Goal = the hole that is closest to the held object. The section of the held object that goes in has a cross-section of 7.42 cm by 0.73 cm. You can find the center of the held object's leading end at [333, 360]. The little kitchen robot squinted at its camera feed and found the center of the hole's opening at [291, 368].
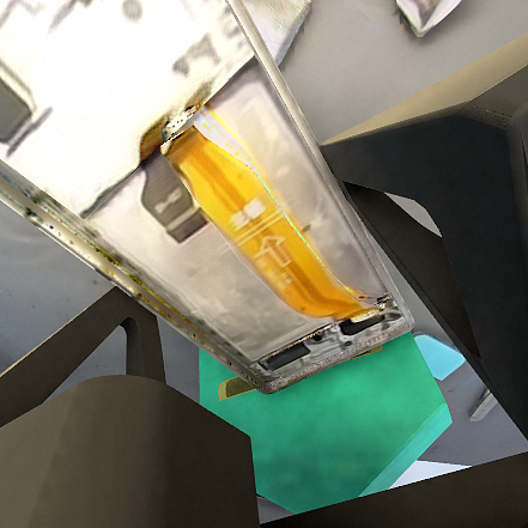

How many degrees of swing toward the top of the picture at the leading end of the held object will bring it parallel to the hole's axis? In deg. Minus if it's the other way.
8
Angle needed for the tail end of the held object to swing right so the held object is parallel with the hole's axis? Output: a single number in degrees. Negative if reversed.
5
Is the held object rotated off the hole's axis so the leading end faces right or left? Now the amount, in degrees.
5° right
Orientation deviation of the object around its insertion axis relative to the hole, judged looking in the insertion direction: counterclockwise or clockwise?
counterclockwise
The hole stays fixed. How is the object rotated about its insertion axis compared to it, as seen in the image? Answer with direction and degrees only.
counterclockwise 5 degrees
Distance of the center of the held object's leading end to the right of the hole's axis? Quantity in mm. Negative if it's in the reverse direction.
21
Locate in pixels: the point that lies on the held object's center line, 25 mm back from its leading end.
[307, 331]
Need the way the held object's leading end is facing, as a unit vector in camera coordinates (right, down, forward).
[0.60, 0.59, 0.54]
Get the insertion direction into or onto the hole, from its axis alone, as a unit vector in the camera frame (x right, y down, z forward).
[0.53, 0.52, 0.68]
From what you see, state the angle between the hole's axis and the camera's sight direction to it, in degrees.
31
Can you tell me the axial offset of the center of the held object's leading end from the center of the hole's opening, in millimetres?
3
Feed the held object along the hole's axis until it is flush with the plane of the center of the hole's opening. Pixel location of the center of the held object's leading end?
[335, 362]
